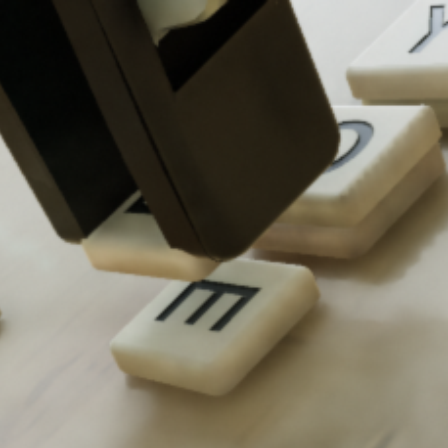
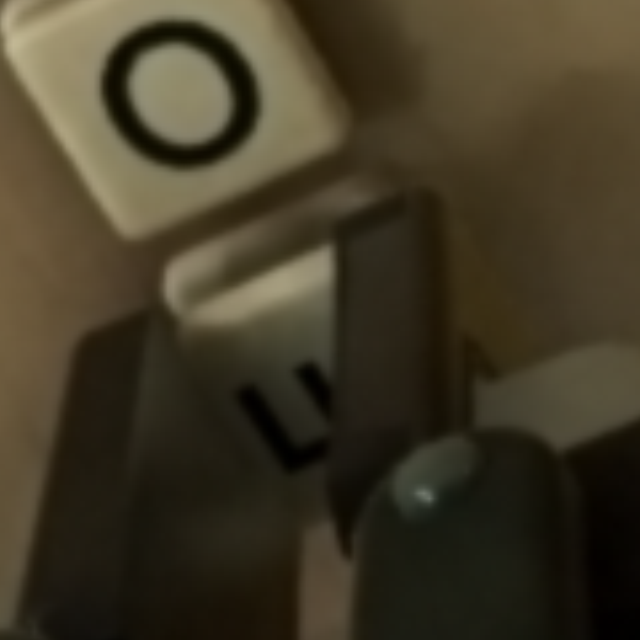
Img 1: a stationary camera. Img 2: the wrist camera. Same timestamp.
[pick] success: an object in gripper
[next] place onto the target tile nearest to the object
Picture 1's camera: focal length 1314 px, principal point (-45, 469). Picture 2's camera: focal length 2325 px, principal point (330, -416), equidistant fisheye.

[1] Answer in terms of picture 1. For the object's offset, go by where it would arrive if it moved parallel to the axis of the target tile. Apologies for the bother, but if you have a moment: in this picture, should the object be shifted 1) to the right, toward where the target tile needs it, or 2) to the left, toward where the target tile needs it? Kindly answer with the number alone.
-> 2
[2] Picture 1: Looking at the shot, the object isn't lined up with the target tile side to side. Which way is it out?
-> Right
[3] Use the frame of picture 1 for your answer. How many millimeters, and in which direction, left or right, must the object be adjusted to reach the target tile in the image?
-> 3 mm, left
